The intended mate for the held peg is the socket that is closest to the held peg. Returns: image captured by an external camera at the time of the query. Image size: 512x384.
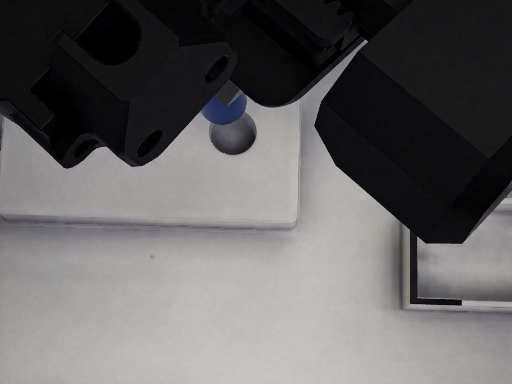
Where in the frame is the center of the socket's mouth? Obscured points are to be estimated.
(232, 131)
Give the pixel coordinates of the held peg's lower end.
(222, 101)
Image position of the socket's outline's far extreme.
(231, 108)
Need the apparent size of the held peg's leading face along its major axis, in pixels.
49 px
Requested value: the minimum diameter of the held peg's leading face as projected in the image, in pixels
46 px
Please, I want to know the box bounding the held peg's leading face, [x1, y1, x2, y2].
[198, 78, 246, 125]
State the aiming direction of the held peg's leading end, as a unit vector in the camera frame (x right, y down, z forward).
[0.07, 0.21, 0.97]
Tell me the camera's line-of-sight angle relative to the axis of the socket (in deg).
15 degrees
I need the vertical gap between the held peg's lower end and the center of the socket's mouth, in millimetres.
24 mm
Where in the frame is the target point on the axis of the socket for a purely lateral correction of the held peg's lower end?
(232, 113)
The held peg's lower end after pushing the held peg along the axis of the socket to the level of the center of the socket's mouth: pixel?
(223, 120)
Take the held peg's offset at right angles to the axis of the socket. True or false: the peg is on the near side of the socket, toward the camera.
False
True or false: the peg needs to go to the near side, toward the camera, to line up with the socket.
True
